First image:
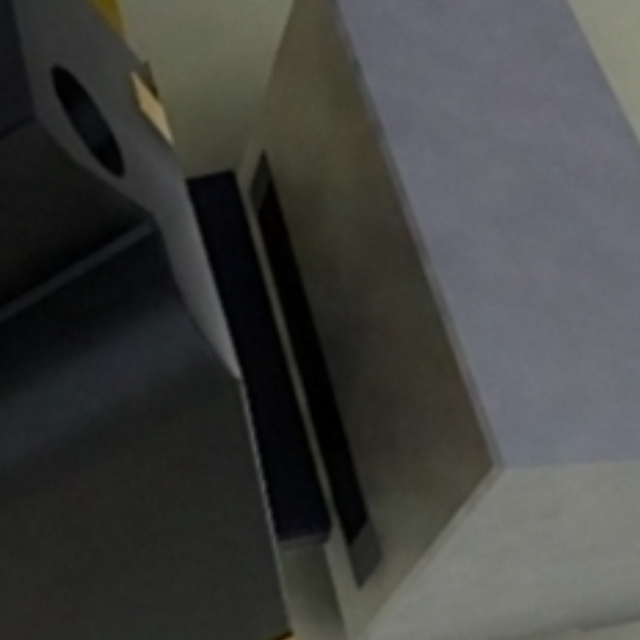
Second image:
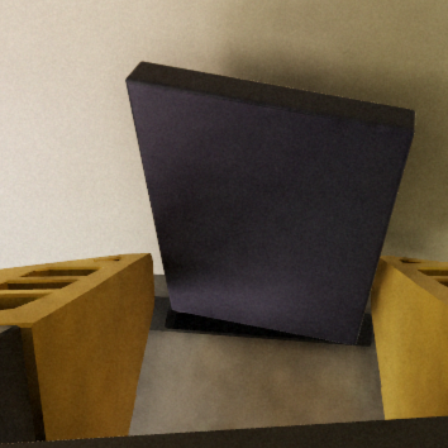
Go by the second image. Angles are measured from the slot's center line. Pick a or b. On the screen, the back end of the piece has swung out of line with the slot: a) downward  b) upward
b

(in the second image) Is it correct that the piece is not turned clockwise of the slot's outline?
No

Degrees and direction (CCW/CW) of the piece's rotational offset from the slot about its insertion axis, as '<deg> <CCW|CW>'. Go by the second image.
7 CW

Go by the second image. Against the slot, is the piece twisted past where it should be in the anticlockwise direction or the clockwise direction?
clockwise

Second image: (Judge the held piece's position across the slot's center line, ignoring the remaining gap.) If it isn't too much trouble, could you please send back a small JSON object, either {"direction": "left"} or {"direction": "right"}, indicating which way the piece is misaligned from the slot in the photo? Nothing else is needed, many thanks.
{"direction": "right"}

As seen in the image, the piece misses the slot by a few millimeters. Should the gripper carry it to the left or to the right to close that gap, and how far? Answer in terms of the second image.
To the left, 1.0 mm
